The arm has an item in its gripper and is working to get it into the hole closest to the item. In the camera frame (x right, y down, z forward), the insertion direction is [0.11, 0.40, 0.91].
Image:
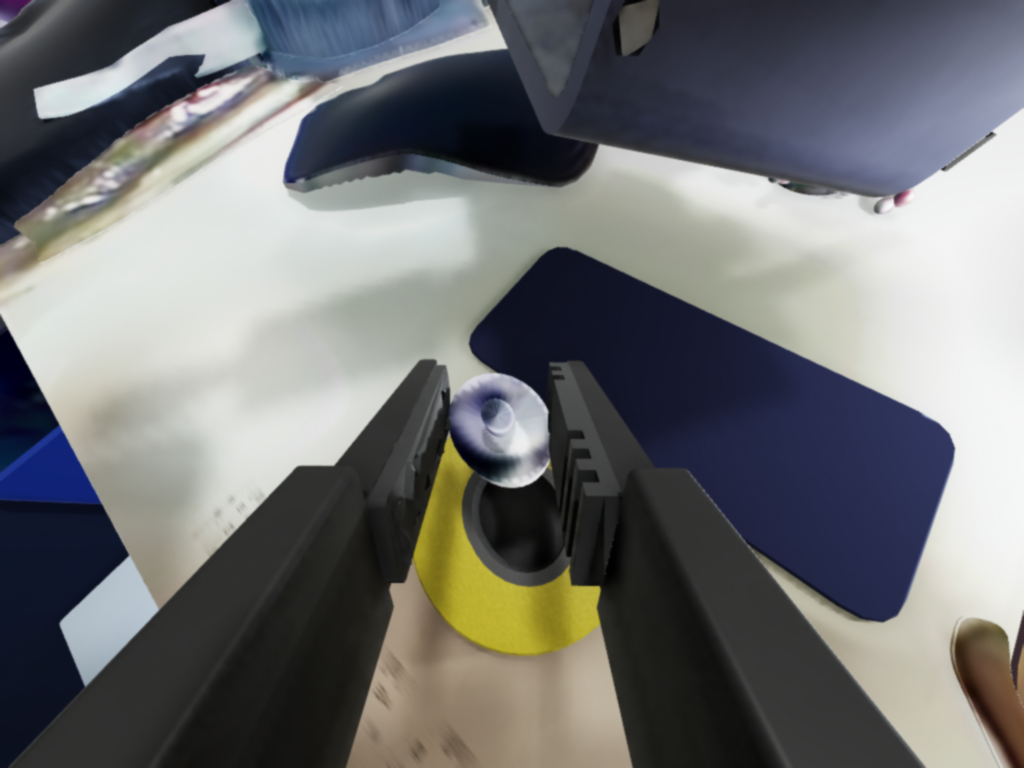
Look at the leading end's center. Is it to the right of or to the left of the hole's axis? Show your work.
Leading end at (504, 435), hole at (518, 514)
Gap along the axis ≈ 25.7 mm
Pushed straight in, it lands at (515, 456)
Its miss has a component of 2.6 px to the left
Scale that way ≈ 3.32 px/mm
Offset = 2.6 / 3.32 = 0.8 mm
So: Left
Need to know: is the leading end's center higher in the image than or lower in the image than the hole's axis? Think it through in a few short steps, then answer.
Leading end at (504, 435), hole at (518, 514)
Gap along the axis ≈ 25.7 mm
Pushed straight in, it lands at (515, 456)
Its miss has a component of 58.6 px toward the top of the picture
Scale that way ≈ 3.48 px/mm
Offset = 58.6 / 3.48 = 16.8 mm
So: Higher
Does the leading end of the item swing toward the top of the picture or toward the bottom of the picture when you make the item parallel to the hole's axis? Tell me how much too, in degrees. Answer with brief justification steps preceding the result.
Leading end at (504, 435)
10 mm back along its center line: (502, 427)
If it were straight, that would be at (497, 423)
The difference has a component of 4.0 px toward the bottom of the picture
At about 4.67 px/mm, that's 4.0 / 4.67 = 0.9 mm
Its rear end leans asin(0.9 / 10) = 5° that way, so its leading end points toward the top of the picture
So: Down, 5 deg
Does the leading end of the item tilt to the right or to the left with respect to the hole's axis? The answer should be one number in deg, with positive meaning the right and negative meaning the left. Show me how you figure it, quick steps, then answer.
Leading end at (504, 435)
10 mm back along its center line: (502, 427)
If it were straight, that would be at (497, 423)
The difference has a component of 5.3 px to the right
At about 4.77 px/mm, that's 5.3 / 4.77 = 1.1 mm
Its rear end leans asin(1.1 / 10) = 6° that way, so its leading end points to the left
So: -6
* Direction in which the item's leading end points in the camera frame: [0.00, 0.32, 0.95]
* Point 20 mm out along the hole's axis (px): (510, 512)
